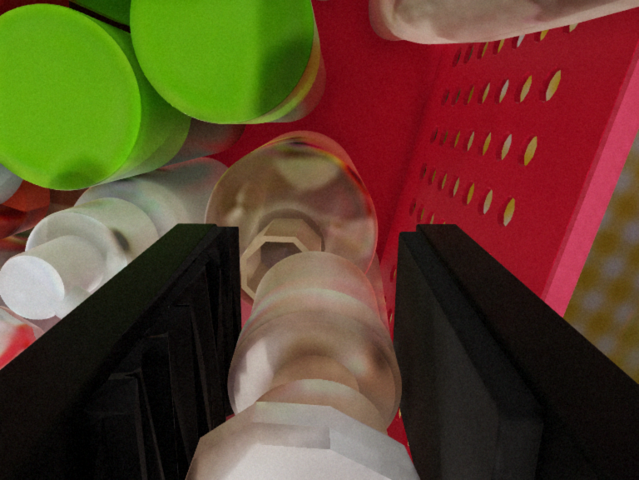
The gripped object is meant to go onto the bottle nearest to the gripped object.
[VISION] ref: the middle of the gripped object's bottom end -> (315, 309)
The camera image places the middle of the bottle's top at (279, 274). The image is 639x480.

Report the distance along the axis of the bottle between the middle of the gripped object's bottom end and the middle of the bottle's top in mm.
23.3 mm
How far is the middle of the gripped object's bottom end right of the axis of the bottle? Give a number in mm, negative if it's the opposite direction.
9.3
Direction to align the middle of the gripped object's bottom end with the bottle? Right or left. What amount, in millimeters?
9.3 mm left
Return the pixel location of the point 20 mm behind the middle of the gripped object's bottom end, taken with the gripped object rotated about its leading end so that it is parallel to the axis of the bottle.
(309, 360)
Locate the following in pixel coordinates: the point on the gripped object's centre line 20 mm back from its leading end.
(311, 368)
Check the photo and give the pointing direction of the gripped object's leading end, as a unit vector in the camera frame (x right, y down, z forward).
[0.02, -0.31, 0.95]
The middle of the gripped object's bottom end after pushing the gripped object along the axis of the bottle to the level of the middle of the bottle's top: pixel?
(319, 271)
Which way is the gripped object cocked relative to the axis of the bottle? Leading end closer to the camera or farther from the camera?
Closer
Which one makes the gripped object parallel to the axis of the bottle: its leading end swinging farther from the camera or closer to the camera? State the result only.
Farther
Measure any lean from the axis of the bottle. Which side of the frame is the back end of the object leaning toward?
Right
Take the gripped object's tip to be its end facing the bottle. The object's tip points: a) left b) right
a
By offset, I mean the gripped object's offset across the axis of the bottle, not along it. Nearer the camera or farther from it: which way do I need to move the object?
Farther from it.
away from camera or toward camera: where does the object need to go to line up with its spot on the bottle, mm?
away from camera, 3.2 mm
